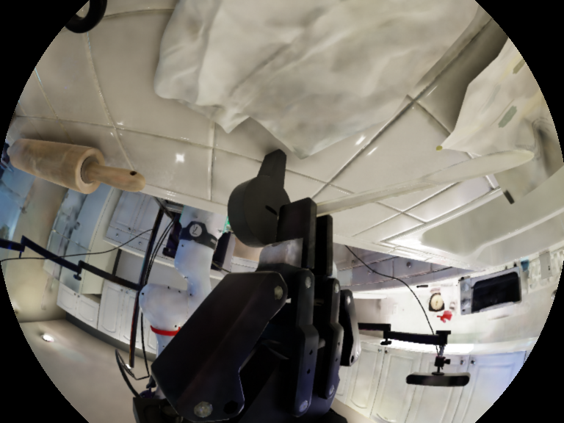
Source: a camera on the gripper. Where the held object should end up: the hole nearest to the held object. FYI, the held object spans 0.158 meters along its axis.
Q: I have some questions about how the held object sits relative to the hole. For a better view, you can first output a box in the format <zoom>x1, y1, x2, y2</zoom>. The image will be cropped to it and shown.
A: <zoom>260, 160, 360, 260</zoom>
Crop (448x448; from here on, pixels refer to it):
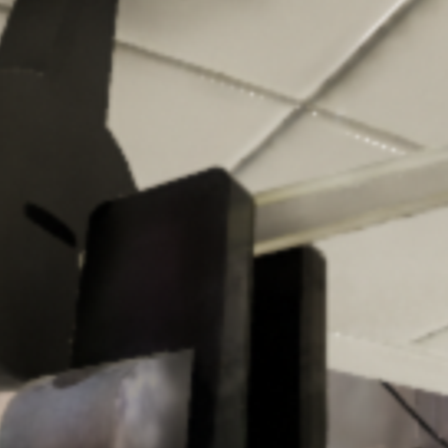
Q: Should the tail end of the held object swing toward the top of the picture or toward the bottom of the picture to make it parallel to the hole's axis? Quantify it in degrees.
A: 1° down
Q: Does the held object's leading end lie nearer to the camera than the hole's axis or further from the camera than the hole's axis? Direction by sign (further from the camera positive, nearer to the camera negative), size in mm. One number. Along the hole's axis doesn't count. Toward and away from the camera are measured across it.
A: 2.3
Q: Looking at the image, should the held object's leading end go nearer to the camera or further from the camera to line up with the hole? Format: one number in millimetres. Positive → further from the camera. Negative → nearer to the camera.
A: -2.3
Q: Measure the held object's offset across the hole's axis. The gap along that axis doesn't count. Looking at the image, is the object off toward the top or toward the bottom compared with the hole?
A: It's off toward the bottom of the image.
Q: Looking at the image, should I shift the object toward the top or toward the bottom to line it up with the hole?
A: Shift it toward the top of the image.
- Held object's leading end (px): (83, 266)
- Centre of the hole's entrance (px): (51, 224)
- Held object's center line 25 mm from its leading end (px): (228, 232)
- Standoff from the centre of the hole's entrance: 2.2 mm
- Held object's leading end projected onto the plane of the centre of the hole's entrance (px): (72, 268)
